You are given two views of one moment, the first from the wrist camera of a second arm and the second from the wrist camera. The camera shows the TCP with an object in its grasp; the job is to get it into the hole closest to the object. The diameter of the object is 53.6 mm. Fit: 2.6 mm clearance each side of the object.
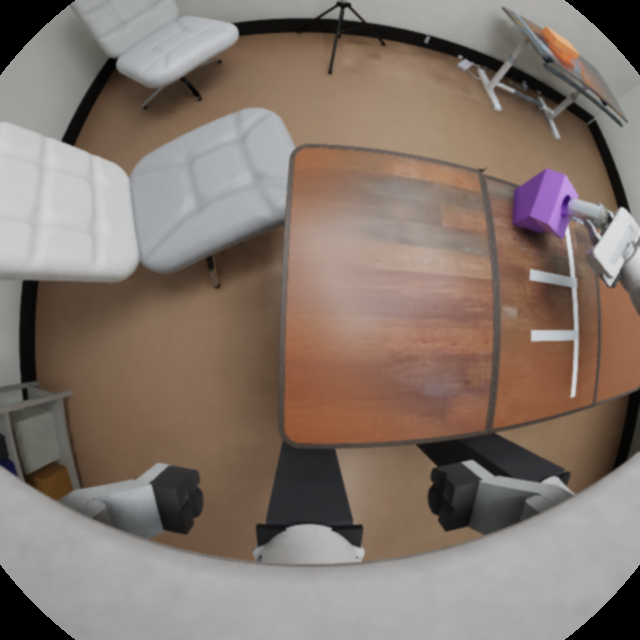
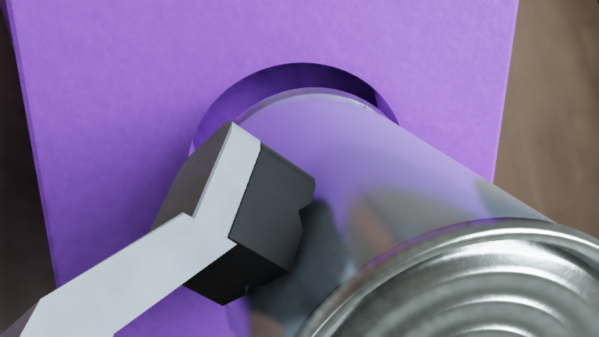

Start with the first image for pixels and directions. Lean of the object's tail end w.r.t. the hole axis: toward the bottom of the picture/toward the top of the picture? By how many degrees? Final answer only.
7° up
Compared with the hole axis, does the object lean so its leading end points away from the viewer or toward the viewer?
away
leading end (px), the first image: (571, 209)
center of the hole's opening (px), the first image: (565, 206)
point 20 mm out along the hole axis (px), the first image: (572, 210)
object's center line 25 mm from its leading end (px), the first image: (580, 211)
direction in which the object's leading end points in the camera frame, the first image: [-0.24, -0.46, 0.86]
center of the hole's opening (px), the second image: (298, 169)
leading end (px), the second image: (308, 195)
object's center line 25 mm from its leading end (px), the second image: (336, 234)
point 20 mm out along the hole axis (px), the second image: (308, 203)
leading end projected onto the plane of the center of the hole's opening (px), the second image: (300, 167)
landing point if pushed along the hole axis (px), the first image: (565, 206)
